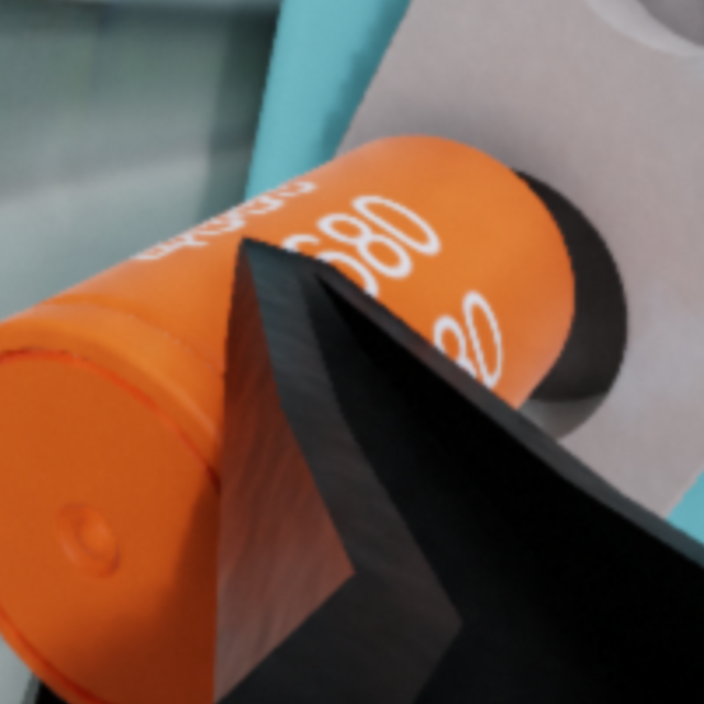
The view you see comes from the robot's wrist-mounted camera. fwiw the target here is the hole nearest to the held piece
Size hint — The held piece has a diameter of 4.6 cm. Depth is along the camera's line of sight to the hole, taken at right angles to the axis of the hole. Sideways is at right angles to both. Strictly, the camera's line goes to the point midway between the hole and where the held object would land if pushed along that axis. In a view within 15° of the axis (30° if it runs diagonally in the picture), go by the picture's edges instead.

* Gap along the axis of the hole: 3.5 mm
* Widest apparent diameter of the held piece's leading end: 297 px
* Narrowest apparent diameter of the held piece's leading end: 257 px
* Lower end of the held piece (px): (425, 276)

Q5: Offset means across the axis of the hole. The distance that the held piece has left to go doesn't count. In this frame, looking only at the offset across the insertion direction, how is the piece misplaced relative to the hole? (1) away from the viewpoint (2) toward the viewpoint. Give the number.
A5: 1

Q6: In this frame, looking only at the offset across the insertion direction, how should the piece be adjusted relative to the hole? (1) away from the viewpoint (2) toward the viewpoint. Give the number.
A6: 2
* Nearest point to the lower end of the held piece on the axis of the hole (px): (460, 314)
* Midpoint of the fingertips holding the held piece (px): (206, 401)
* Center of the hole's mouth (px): (469, 310)
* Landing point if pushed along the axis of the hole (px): (434, 272)
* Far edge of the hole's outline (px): (352, 361)
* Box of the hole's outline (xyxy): [337, 162, 627, 454]

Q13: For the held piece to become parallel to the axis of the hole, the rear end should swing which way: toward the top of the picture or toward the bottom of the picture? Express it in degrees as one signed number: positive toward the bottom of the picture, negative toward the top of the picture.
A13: -7.6

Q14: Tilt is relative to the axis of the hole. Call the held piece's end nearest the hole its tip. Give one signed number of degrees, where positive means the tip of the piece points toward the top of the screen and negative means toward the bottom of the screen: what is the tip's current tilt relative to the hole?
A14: 7.6
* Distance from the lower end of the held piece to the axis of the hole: 8.1 mm
